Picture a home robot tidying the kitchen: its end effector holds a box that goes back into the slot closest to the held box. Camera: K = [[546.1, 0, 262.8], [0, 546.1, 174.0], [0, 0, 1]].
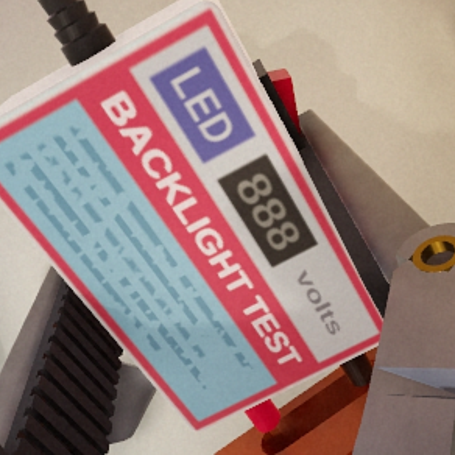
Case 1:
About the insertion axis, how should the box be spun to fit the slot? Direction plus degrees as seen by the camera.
CCW 9°
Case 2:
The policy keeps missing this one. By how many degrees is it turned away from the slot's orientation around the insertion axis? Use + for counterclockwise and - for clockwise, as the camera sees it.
-9°
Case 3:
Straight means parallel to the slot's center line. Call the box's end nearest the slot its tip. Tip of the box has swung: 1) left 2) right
1
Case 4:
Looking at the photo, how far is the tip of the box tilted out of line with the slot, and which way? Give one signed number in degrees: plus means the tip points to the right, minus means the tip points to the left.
-2°
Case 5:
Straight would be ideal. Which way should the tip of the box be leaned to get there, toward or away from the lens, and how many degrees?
Toward the lens, 9°
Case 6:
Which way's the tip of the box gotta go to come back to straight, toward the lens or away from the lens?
Toward
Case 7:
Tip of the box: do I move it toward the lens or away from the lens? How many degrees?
Toward the lens, 9°
